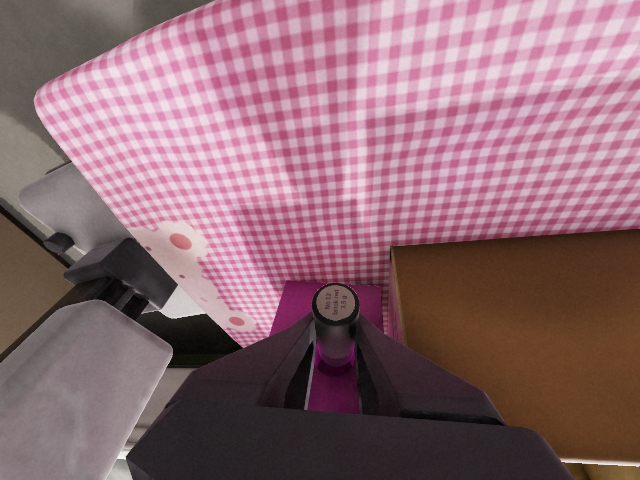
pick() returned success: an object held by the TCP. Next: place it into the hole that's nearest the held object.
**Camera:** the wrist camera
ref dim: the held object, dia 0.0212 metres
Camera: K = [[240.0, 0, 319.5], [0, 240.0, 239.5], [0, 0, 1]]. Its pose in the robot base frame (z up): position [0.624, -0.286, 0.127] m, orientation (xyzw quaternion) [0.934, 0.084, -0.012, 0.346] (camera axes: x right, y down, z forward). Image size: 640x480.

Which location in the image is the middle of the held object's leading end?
(336, 347)

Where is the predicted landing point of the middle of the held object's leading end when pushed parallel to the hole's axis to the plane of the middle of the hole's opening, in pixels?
(336, 354)

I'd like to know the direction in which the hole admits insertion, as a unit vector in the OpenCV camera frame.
[0.06, 0.77, 0.64]

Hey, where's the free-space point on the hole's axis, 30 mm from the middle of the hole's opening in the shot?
(332, 328)

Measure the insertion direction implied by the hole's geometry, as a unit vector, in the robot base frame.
[0.21, -0.98, 0.00]

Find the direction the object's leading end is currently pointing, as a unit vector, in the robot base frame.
[0.19, -0.98, -0.11]

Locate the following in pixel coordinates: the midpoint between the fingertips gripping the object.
(335, 323)

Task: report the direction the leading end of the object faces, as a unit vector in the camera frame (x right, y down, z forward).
[0.05, 0.69, 0.72]

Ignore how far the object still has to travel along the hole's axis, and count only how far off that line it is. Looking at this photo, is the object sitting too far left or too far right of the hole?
It's sitting too far right.

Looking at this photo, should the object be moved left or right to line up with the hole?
It should be moved left.

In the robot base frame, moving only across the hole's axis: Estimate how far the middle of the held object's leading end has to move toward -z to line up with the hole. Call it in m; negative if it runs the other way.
0.0001

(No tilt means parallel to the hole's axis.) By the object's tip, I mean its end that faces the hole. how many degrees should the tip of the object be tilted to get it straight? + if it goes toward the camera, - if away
+6°

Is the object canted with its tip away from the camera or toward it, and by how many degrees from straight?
Tip away from the camera, 6°
